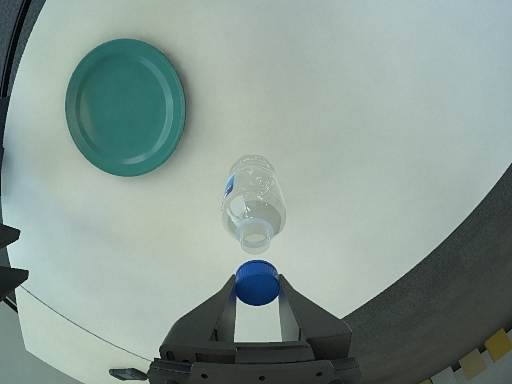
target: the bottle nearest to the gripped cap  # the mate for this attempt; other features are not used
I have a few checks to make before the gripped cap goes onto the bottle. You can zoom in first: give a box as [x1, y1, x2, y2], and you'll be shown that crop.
[190, 220, 310, 340]
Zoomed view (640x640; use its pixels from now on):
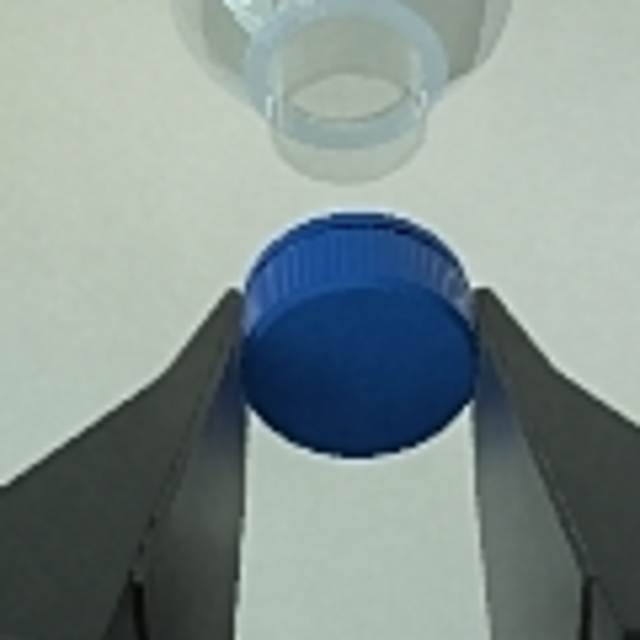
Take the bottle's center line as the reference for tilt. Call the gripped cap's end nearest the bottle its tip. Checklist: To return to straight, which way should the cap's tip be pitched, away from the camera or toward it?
The tip should be pitched 12° toward the camera.
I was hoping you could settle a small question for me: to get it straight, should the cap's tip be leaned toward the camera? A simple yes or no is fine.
Yes
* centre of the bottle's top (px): (348, 127)
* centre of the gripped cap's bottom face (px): (356, 305)
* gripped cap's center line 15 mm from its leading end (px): (360, 376)
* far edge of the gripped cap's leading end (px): (360, 391)
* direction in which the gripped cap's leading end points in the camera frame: [-0.03, -0.28, 0.96]
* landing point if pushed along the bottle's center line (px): (348, 143)
